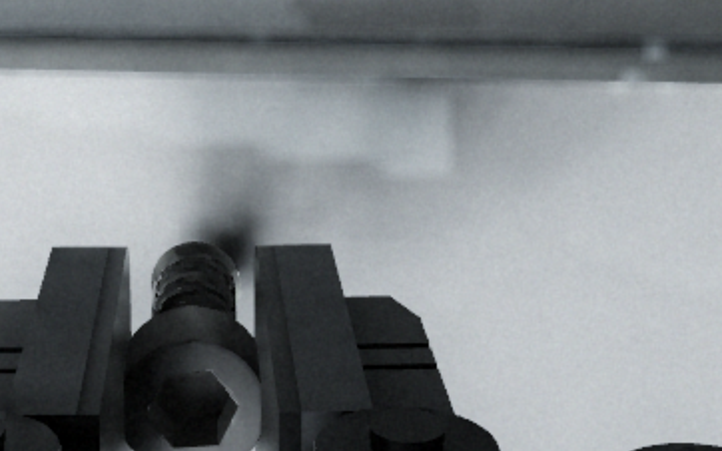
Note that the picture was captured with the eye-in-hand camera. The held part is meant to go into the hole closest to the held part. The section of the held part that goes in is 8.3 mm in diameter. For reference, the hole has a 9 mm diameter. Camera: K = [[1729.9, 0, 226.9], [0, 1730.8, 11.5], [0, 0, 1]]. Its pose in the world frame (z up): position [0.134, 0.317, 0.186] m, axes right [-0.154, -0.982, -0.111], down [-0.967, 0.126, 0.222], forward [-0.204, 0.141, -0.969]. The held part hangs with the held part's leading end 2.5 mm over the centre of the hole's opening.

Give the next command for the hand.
Tilt the held part's back end 6° left and 3° farther from the camera, pivoting on its leading end. Then slide it straight in.

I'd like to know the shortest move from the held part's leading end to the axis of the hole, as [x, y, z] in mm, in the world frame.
[-0.4, 0.2, 0.0]

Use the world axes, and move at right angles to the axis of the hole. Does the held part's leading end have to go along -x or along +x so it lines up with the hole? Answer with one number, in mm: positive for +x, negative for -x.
-0.4

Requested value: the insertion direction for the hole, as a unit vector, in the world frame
[0.00, 0.00, -1.00]

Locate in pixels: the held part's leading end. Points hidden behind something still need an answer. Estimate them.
(194, 289)

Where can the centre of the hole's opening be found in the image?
(195, 284)

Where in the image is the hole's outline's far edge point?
(182, 323)

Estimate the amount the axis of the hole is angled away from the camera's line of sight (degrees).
23°

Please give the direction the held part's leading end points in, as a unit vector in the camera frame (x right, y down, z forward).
[-0.01, -0.21, 0.98]

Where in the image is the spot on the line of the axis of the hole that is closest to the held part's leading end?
(192, 293)

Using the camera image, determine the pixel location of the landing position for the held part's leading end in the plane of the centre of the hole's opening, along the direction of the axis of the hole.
(197, 280)

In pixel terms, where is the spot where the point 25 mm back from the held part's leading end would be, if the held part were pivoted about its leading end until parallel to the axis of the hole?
(157, 398)
